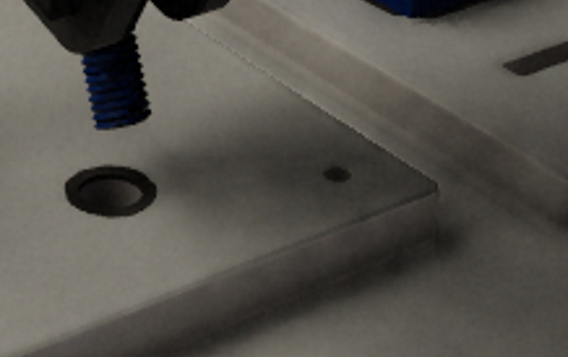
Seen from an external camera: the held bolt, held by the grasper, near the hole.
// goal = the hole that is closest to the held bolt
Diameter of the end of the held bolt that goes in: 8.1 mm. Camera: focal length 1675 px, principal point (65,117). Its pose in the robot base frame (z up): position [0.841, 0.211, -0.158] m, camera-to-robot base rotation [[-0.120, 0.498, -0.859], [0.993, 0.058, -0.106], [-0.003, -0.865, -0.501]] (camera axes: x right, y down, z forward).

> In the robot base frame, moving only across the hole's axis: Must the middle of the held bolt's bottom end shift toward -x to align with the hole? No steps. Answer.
no
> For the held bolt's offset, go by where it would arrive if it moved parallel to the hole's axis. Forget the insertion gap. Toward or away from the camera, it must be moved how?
Toward the camera
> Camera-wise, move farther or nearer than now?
Nearer
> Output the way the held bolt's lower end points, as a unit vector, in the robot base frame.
[0.31, 0.23, -0.92]
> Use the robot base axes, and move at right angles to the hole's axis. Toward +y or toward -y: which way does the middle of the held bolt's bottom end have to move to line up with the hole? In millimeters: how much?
1.3 mm -y
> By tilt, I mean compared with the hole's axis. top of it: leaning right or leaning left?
left
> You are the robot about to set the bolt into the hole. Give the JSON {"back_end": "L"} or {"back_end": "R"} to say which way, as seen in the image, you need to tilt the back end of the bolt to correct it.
{"back_end": "R"}
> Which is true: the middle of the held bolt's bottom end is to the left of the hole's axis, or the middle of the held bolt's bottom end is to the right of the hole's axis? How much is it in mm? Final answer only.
1.6 mm right
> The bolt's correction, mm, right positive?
-1.6 mm
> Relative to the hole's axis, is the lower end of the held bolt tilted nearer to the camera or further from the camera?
nearer
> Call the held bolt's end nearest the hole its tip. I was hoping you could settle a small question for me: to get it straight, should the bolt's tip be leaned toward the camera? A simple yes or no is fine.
No
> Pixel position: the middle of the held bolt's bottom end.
(123,122)
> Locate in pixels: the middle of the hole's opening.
(110,190)
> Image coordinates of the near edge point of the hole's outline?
(110,208)
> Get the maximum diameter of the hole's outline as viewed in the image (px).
64
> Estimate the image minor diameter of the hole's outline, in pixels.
35
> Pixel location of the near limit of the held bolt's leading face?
(121,128)
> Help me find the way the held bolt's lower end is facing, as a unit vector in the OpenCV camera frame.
[0.20, 0.96, 0.17]
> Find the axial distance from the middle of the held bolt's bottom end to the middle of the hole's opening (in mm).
8.6
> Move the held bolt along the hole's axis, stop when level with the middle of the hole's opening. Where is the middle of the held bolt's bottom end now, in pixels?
(122,175)
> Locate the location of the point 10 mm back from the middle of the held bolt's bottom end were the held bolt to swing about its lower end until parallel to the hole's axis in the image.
(124,57)
